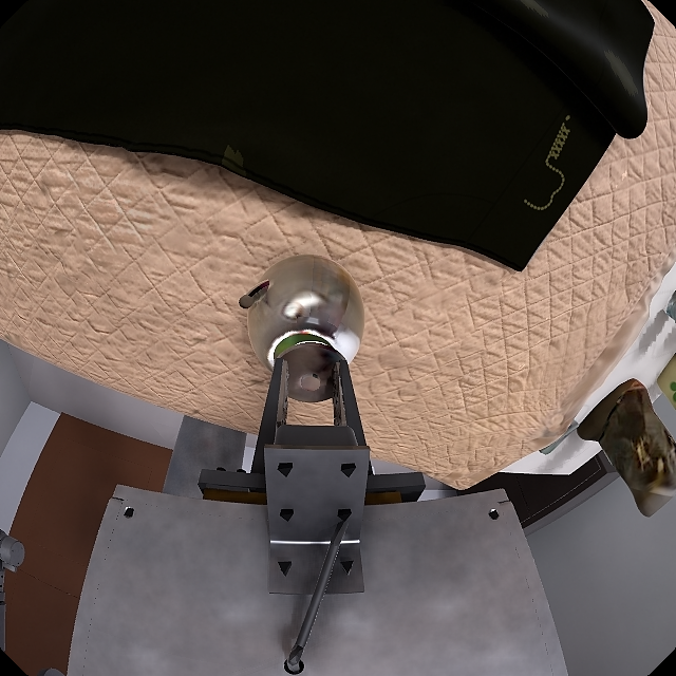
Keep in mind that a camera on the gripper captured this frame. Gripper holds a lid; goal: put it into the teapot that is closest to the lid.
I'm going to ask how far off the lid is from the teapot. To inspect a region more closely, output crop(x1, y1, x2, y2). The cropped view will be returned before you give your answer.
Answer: crop(250, 300, 370, 420)
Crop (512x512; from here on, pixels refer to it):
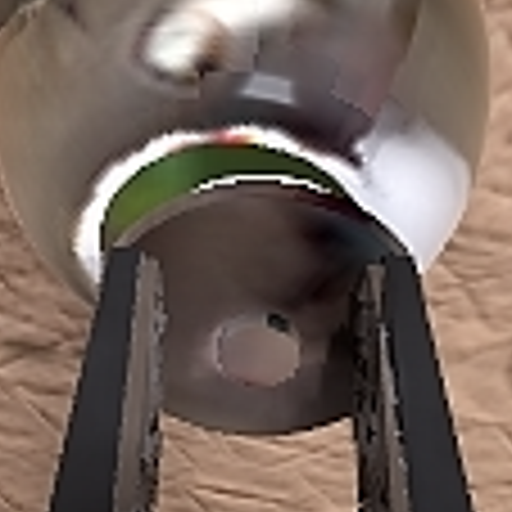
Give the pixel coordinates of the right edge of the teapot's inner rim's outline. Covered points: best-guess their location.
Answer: (368, 251)
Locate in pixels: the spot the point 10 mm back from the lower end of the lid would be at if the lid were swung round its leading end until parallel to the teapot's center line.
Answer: (259, 324)
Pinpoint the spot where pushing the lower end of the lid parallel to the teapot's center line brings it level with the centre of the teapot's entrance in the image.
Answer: (260, 247)
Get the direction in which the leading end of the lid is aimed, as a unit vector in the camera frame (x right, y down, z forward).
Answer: [-0.06, -0.57, 0.82]
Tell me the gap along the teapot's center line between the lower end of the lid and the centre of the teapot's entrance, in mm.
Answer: 5.7
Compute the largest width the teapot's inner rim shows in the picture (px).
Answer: 270
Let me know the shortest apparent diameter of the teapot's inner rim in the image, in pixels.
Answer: 198
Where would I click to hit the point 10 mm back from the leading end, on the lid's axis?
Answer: (259, 320)
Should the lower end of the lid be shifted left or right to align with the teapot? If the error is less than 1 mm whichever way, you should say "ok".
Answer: left
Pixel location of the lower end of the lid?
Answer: (260, 274)
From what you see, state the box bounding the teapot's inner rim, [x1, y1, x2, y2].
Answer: [98, 142, 367, 340]
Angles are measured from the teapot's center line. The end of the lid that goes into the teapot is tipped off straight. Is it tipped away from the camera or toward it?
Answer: away
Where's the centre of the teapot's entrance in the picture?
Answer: (233, 247)
